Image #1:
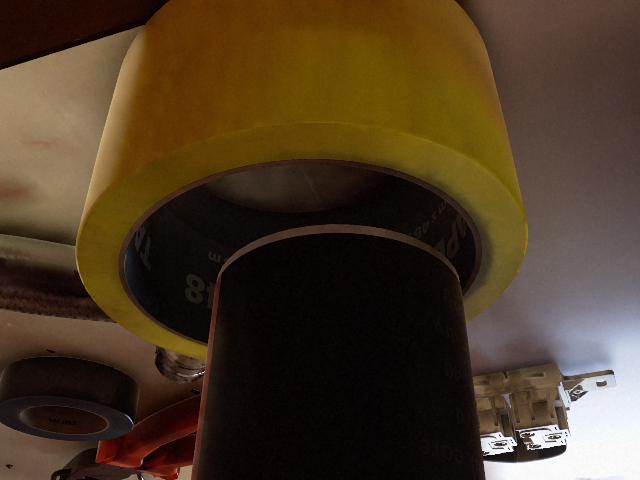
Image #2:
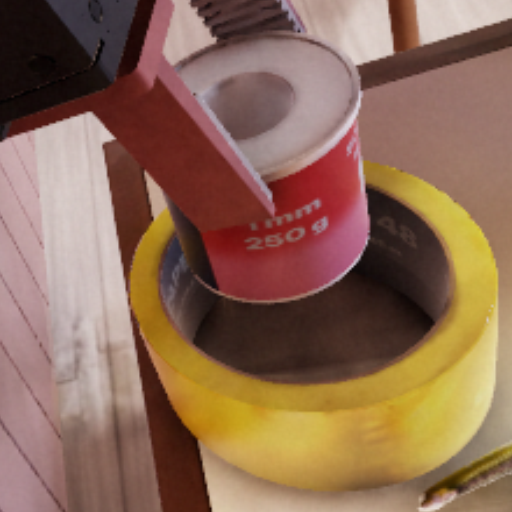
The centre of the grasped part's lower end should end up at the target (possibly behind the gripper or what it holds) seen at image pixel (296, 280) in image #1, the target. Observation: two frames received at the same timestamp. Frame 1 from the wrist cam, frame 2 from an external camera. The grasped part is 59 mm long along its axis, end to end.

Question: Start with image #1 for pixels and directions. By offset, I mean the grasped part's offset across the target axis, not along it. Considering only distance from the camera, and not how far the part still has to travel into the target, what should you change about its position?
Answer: Move it farther from the camera

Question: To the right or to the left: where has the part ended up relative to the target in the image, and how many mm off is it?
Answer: To the right, 9.0 mm
